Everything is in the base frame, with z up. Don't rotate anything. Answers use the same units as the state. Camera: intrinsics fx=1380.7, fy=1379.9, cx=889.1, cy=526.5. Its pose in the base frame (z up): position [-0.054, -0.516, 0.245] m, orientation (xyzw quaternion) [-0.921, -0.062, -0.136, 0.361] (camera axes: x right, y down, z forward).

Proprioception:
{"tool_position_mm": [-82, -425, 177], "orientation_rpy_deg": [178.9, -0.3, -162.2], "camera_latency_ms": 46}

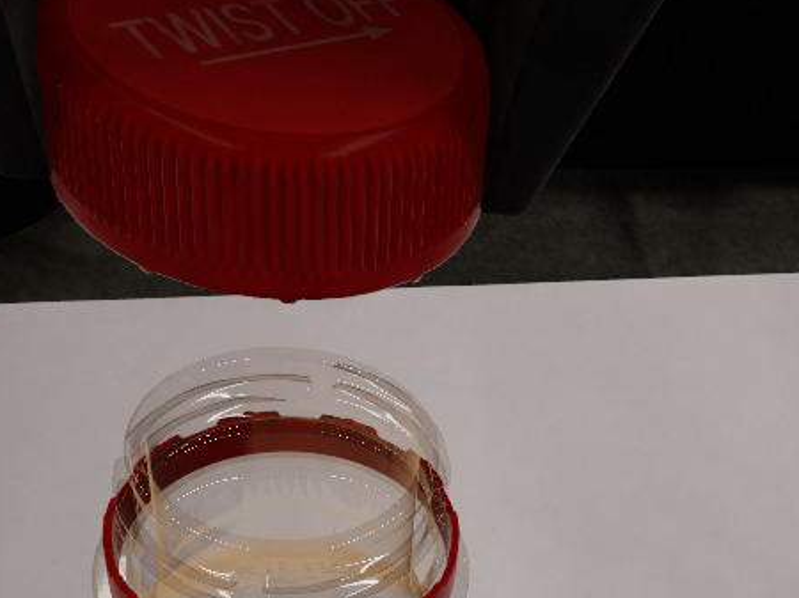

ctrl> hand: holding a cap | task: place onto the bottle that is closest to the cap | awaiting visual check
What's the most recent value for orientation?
[178.9, -0.3, -162.2]
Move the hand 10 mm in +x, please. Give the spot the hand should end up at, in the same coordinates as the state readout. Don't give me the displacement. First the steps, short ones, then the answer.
Now at [-82, -425, 177]
Move by [10, 0, 0]
x: -82 + 10 = -72
y: -425 + 0 = -425
z: 177 + 0 = 177
Final answer: [-72, -425, 177]
